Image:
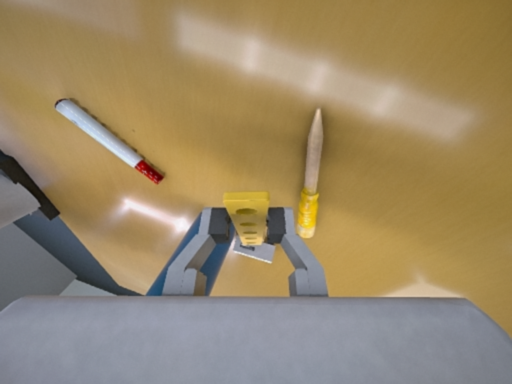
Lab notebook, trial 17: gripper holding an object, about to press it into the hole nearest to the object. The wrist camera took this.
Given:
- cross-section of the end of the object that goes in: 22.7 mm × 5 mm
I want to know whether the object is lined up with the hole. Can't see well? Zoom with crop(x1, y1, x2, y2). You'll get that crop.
crop(200, 200, 300, 300)
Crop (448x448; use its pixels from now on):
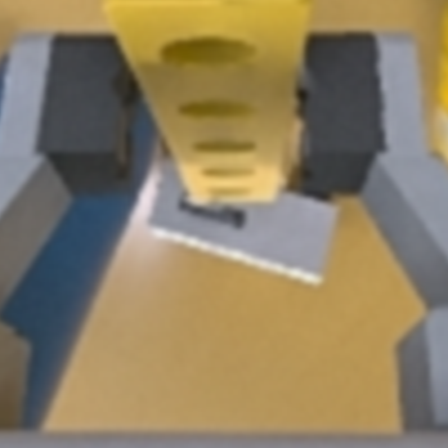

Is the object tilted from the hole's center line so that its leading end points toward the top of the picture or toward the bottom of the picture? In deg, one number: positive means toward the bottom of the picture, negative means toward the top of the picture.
-1

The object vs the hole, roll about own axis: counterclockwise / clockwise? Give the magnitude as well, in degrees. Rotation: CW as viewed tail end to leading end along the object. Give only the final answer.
counterclockwise, 16 deg

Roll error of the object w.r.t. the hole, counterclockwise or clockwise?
counterclockwise

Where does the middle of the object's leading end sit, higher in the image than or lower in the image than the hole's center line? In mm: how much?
lower, 4 mm

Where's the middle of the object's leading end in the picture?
[233, 192]

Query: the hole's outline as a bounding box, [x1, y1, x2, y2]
[177, 192, 247, 228]

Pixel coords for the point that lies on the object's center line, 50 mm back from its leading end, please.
[230, 158]

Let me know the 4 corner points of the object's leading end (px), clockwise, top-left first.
[193, 182], [272, 182], [272, 201], [193, 201]

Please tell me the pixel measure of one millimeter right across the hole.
2.9

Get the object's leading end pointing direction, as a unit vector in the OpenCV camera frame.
[-0.01, 0.40, 0.92]

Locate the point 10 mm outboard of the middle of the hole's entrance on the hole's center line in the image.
[210, 206]

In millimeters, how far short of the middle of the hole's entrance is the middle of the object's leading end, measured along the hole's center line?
Can't tell exactly from nearly end-on: probably 49 to 80 mm. A side view would settle it.

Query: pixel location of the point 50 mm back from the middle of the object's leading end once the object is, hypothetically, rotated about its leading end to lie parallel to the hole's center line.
[226, 154]

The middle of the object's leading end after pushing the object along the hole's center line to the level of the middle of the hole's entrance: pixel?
[238, 221]
